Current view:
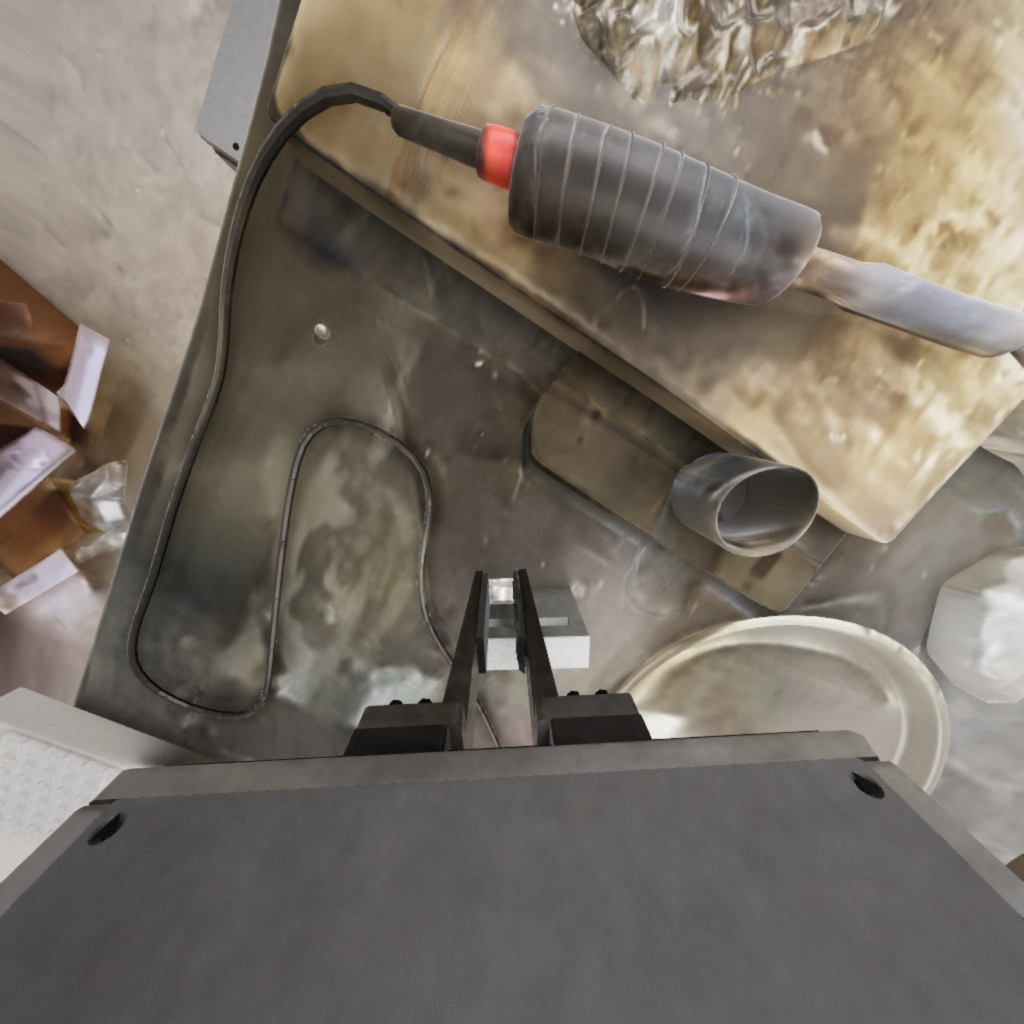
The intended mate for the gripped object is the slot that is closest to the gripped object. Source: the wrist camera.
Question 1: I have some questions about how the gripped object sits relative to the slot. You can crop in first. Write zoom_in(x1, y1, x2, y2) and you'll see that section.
zoom_in(450, 570, 550, 670)
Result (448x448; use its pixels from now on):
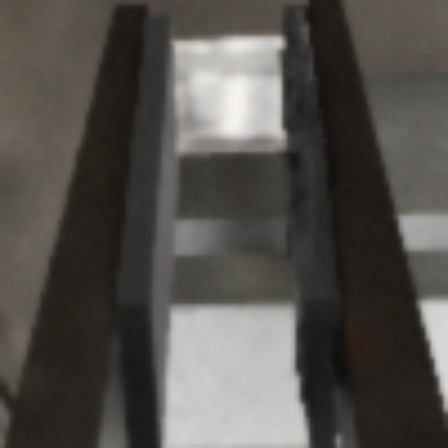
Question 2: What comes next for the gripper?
Swing the gripped object's rear end 20 degrees towards the camera, pivoting on its leading end. Shift the gripped object 1.8 mm left and 3.4 mm away from the camera. Then push it straight in.
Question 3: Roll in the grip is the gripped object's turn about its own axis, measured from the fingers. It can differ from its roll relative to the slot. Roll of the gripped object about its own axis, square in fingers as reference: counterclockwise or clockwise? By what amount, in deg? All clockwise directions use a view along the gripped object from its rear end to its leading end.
0 degrees
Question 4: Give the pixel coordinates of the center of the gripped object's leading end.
(233, 149)
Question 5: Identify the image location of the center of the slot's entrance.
(221, 236)
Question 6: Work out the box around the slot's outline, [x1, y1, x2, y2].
[144, 217, 296, 256]
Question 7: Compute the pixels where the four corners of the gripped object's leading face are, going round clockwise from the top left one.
(168, 148), (298, 142), (299, 150), (166, 155)
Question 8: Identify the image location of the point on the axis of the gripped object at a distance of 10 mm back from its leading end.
(230, 64)
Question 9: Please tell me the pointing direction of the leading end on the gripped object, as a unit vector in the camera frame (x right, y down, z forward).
[0.04, 0.99, -0.11]
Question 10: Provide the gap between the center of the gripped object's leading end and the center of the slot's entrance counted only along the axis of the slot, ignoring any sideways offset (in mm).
14.0 mm
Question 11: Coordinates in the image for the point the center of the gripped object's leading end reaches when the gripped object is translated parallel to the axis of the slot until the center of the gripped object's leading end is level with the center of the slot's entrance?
(236, 251)
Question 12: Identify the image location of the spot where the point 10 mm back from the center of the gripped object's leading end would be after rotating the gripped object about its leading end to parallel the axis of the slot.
(230, 73)
